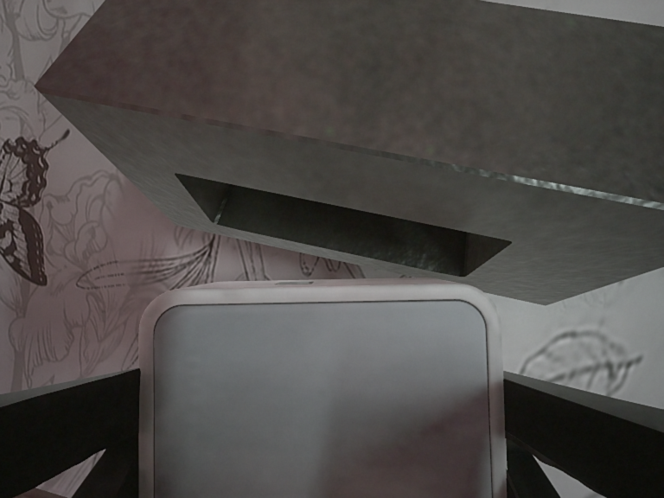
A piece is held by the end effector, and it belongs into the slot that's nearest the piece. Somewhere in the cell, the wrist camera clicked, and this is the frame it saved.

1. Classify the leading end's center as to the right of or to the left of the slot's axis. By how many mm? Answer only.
0.3 mm left
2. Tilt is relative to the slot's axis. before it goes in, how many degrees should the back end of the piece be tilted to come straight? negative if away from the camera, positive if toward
+20°
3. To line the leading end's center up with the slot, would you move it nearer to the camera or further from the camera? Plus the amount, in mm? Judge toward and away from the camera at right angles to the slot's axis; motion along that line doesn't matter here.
1.6 mm nearer
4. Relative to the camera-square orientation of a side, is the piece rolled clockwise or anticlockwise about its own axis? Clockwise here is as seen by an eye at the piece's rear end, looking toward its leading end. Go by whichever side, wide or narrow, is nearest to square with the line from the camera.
anticlockwise
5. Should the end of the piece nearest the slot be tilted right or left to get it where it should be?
right
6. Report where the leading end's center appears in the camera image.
[320, 282]
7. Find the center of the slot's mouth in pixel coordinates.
[334, 231]
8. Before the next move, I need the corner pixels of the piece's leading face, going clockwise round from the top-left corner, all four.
[154, 289], [204, 281], [442, 276], [483, 283]
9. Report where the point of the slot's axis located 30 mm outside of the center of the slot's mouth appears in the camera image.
[300, 368]
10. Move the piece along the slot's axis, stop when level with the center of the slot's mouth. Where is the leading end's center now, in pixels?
[333, 233]
